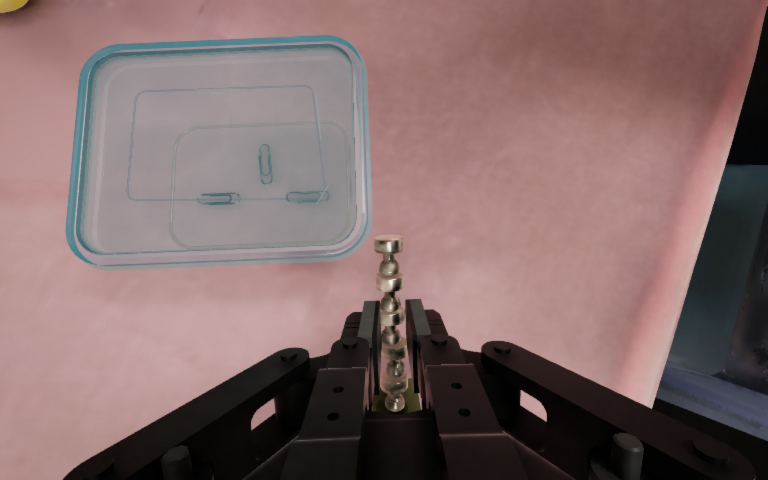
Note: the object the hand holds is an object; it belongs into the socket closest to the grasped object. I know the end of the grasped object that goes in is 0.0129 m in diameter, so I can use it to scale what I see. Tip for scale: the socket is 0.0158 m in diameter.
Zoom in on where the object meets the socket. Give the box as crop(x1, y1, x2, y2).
crop(340, 330, 470, 460)
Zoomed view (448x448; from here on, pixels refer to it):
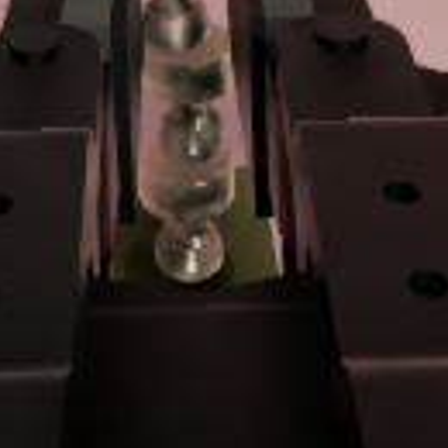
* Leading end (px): (190, 265)
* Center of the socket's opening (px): (177, 274)
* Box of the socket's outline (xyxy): [120, 228, 235, 323]
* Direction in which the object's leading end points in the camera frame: [0.04, 0.98, 0.19]
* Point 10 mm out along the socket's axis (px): (175, 219)
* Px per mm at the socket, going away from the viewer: 6.1
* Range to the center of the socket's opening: 18.4 cm
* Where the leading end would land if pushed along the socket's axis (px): (190, 273)

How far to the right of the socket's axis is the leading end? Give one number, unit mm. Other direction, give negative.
1.8

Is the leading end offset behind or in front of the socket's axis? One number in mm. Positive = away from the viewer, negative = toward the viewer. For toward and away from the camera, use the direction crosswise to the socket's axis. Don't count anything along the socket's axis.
0.1

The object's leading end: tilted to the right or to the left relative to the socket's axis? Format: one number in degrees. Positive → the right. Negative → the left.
0

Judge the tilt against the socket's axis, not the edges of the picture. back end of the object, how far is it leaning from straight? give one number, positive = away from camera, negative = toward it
+12°

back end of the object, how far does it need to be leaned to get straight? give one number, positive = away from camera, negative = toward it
-12°
